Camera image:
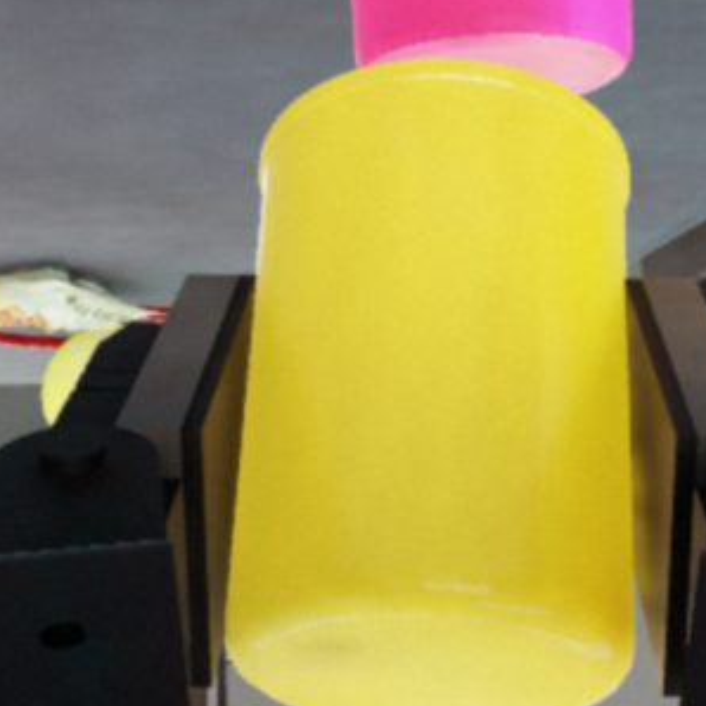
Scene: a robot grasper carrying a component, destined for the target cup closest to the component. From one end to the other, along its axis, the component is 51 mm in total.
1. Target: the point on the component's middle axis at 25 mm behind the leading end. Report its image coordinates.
(436, 394)
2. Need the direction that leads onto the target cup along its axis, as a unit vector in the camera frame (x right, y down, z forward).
[-0.03, -0.98, 0.21]
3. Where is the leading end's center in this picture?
(444, 175)
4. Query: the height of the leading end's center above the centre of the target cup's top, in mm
10
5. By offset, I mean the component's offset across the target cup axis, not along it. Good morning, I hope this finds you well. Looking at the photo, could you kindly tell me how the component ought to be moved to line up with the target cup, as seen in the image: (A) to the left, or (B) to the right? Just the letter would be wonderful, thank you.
B
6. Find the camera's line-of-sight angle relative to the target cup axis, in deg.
75
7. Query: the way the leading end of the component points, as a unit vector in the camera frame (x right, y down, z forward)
[0.05, -0.81, 0.59]
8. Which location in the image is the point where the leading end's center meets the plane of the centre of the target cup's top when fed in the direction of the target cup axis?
(440, 80)
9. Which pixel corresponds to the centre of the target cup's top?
(494, 78)
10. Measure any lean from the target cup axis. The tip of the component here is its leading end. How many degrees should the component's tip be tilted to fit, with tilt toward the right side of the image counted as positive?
-3°
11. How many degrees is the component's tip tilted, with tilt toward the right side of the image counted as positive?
3°
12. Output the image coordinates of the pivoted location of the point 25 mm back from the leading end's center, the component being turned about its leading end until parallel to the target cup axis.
(452, 424)
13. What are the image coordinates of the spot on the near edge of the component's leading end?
(441, 56)
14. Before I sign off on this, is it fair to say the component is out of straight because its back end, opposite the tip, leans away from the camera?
No
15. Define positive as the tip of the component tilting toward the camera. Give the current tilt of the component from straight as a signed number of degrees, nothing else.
-24
